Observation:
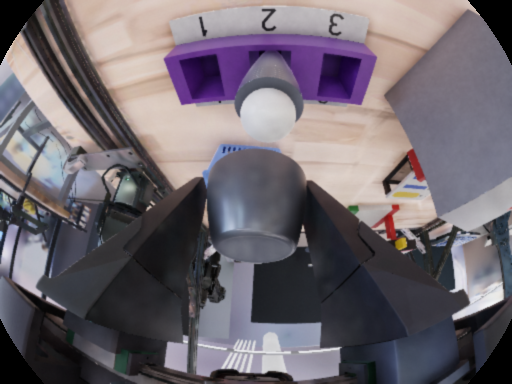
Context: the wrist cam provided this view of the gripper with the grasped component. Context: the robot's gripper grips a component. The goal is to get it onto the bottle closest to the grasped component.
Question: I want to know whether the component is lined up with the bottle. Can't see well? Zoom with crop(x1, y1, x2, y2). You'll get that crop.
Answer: crop(150, 110, 370, 330)
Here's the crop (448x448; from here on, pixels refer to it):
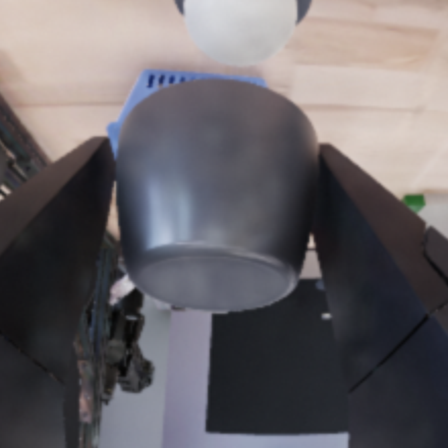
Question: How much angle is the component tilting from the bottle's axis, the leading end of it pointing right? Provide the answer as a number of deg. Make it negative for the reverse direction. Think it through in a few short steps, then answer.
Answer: Leading end at [217, 156]
30 mm back along its center line: [213, 281]
If it were straight, that would be at [210, 289]
The difference has a component of 3.0 px right
At about 5.29 px/mm, that's 3.0 / 5.29 = 0.6 mm
Its rear end leans asin(0.6 / 30) = 1° that way, so its leading end points left
Answer: -1
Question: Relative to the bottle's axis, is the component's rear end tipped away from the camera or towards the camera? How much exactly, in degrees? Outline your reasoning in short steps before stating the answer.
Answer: If it were straight, the component would be seen about 61° from end-on
It's seen about 50° from end-on
Its rear end leans 61 - 50 = 11° towards the camera, so its leading end points away from the camera
Answer: 11 deg towards
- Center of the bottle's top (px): [239, 49]
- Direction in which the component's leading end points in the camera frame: [0.03, -0.78, 0.63]
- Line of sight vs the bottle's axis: 45 deg
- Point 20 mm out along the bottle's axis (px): [237, 108]
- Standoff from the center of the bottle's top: 33.1 mm
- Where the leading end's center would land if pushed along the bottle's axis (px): [224, 50]
